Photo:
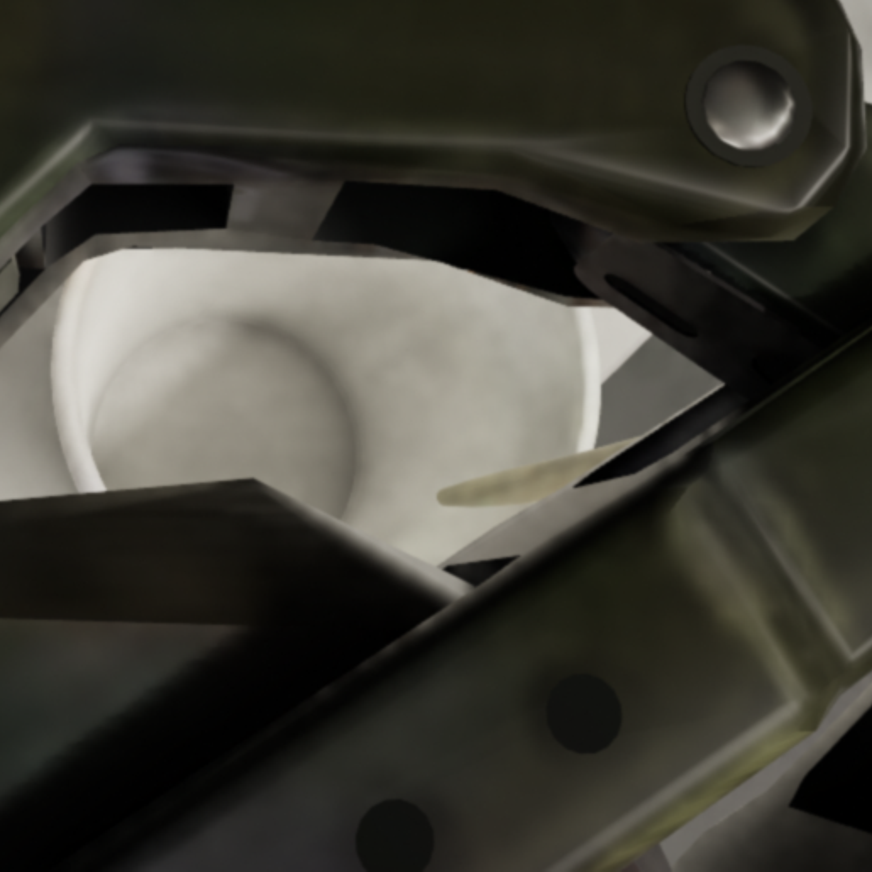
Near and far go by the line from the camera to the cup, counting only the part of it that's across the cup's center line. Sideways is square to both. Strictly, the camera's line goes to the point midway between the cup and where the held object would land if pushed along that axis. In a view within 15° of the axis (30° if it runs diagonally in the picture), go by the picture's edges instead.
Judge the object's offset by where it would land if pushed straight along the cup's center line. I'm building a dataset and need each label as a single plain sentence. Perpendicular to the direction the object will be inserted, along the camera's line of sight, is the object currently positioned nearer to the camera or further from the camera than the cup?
It is positioned further from the camera.

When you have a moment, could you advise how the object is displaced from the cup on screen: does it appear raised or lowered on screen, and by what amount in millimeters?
Lowered, 27 mm

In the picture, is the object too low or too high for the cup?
It's too low in the picture.
